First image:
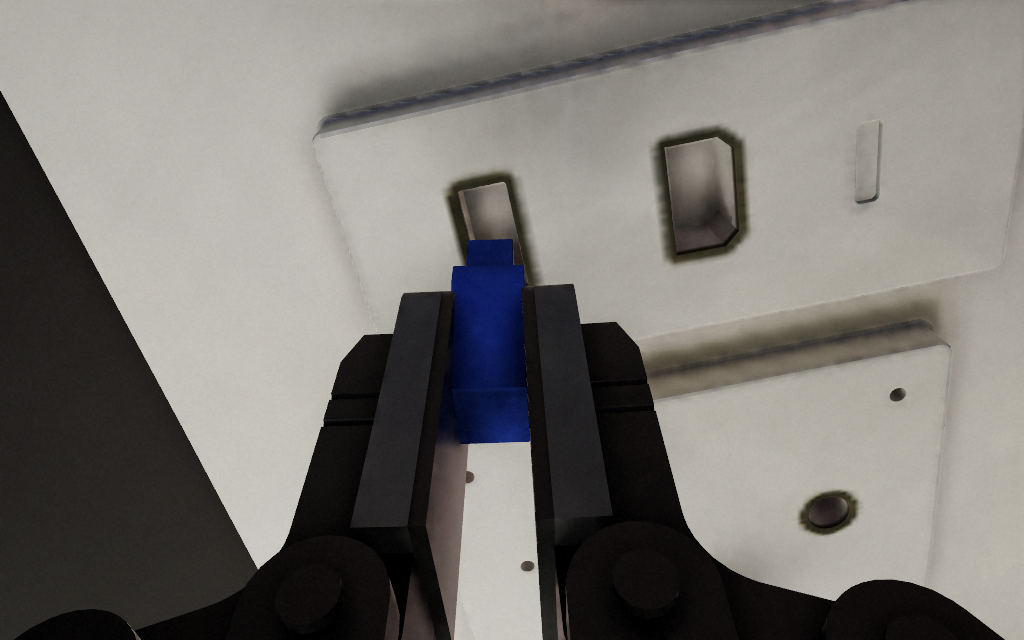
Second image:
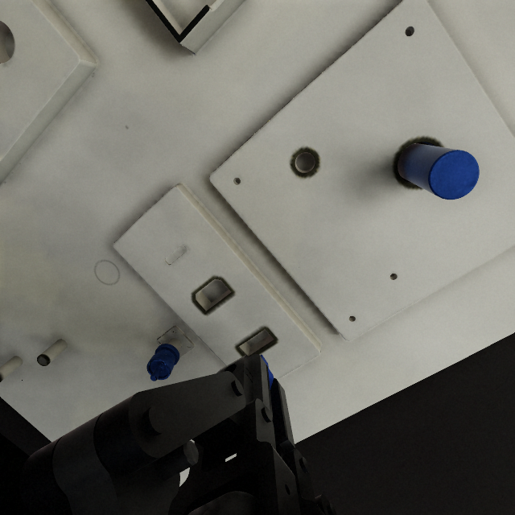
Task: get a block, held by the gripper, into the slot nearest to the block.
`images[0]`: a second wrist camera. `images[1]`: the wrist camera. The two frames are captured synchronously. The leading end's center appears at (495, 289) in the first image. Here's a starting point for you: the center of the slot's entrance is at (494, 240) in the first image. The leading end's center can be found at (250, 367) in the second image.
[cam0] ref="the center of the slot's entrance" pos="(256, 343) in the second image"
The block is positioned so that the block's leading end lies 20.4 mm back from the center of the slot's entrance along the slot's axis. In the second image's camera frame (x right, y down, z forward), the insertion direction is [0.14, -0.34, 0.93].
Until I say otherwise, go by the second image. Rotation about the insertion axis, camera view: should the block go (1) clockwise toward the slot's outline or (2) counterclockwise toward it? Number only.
2

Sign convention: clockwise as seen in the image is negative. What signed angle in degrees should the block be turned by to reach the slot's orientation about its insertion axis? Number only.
8

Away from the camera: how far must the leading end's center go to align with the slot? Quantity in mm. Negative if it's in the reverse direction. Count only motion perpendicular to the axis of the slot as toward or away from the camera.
-0.2

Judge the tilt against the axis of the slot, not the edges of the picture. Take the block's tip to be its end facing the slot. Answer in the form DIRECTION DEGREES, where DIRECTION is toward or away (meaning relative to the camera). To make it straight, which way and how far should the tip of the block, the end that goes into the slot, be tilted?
toward 6

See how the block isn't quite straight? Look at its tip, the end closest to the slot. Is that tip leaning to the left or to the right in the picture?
Left

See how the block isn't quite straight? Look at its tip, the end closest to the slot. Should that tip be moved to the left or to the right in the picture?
Right

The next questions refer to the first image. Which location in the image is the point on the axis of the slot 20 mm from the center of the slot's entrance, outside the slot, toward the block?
(496, 289)

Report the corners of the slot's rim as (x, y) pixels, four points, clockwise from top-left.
(457, 192), (507, 182), (528, 285), (482, 294)

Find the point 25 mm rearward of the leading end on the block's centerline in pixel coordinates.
(492, 410)

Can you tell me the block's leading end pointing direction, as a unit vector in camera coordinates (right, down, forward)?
[-0.01, -0.62, 0.79]

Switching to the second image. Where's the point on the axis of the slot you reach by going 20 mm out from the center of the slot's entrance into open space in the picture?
(250, 366)

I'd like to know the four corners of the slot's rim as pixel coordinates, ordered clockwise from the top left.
(237, 347), (264, 329), (274, 340), (247, 357)

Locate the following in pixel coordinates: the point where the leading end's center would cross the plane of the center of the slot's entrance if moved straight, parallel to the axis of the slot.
(256, 344)

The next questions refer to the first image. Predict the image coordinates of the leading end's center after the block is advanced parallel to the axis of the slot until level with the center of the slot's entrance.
(493, 240)
